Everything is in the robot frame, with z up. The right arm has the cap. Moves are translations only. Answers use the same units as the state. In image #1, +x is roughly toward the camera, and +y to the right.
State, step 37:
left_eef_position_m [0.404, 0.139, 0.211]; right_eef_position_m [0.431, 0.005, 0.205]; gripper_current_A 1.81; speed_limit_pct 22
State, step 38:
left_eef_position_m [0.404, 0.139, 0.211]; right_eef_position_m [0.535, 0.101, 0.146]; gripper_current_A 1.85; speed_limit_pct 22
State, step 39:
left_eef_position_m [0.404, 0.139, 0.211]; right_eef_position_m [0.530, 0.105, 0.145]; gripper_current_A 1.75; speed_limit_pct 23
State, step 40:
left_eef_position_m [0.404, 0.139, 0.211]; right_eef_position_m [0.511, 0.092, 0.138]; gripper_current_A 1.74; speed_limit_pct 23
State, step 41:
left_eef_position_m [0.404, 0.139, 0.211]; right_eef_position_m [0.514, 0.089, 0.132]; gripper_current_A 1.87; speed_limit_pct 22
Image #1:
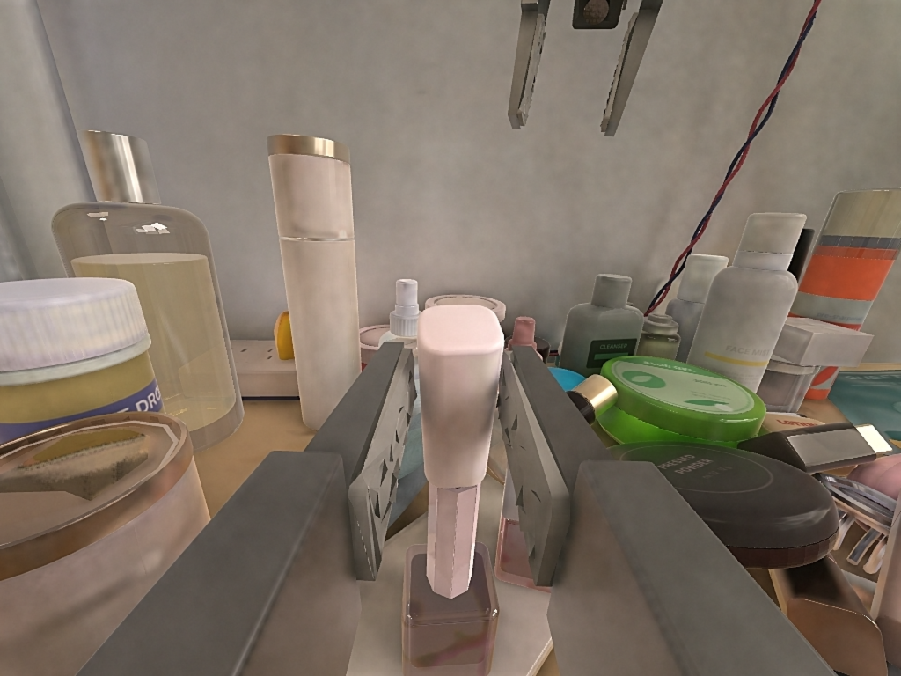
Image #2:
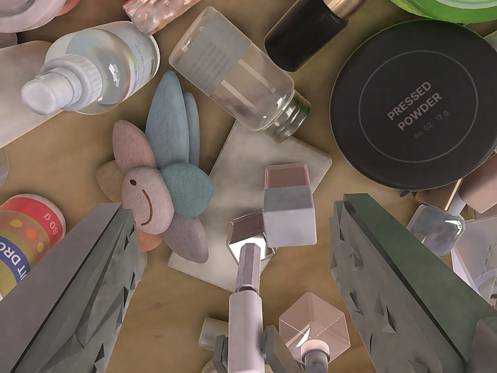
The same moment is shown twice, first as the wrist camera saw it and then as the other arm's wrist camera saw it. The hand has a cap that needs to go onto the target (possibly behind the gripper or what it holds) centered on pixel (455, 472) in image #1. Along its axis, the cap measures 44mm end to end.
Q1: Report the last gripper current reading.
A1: 1.87 A
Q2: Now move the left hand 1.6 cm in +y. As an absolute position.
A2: [0.404, 0.155, 0.211]
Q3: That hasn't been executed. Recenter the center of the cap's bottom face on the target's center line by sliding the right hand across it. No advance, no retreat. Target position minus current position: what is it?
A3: [0.000, 0.001, 0.000]
